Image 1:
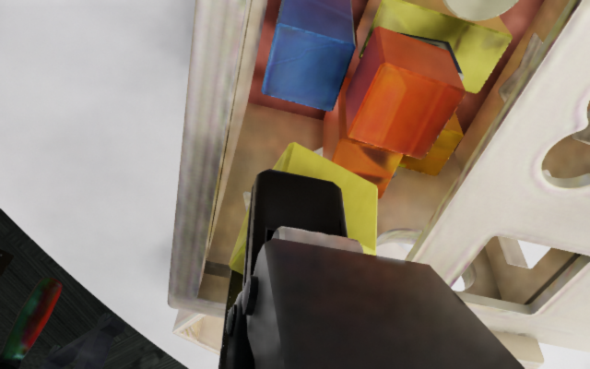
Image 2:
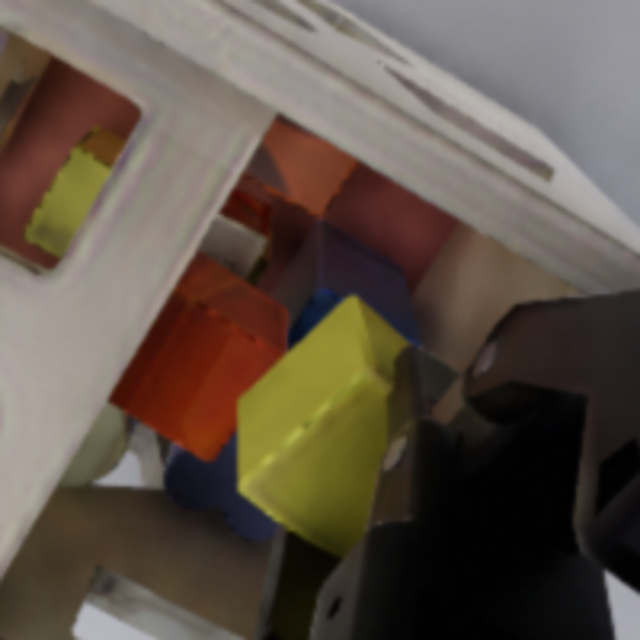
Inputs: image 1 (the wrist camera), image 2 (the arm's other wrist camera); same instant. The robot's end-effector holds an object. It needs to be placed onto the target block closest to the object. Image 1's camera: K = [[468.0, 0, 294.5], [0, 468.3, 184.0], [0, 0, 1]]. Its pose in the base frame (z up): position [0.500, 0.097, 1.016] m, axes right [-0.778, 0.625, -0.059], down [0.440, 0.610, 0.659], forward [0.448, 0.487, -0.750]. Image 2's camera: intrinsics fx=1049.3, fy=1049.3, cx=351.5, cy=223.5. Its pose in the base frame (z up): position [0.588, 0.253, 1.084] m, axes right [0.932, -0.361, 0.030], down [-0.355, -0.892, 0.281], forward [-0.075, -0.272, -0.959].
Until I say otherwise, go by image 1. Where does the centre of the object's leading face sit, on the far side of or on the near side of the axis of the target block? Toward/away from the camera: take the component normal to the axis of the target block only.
far side
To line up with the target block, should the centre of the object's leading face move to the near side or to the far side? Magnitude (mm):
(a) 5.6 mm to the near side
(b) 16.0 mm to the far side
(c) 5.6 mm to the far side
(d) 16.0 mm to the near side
d
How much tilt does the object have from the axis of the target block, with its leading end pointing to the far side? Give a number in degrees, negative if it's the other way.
+1.9
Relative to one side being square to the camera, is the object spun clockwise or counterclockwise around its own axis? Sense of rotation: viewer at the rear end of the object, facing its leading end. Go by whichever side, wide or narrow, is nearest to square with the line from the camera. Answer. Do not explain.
clockwise
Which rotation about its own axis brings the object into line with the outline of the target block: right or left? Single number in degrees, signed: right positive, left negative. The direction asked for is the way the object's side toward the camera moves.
-13.0
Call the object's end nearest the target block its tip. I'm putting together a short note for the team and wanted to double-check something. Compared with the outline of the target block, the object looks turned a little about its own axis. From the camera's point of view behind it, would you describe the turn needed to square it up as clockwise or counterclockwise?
Counterclockwise
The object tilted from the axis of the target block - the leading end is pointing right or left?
right
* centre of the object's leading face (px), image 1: (311, 194)
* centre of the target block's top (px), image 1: (306, 71)
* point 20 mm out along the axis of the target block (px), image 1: (303, 99)
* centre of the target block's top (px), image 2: (339, 367)
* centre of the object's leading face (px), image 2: (350, 396)
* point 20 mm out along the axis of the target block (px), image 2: (341, 406)
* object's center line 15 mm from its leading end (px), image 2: (360, 440)
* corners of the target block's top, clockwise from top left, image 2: (319, 285), (427, 349), (359, 446), (252, 386)
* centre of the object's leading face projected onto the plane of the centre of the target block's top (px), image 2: (344, 301)
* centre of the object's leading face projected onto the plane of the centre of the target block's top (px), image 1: (315, 109)
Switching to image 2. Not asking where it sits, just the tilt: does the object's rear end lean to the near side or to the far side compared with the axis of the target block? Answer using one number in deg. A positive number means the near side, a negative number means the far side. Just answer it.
-3.9
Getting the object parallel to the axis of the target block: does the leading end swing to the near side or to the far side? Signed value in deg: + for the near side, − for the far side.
-3.9
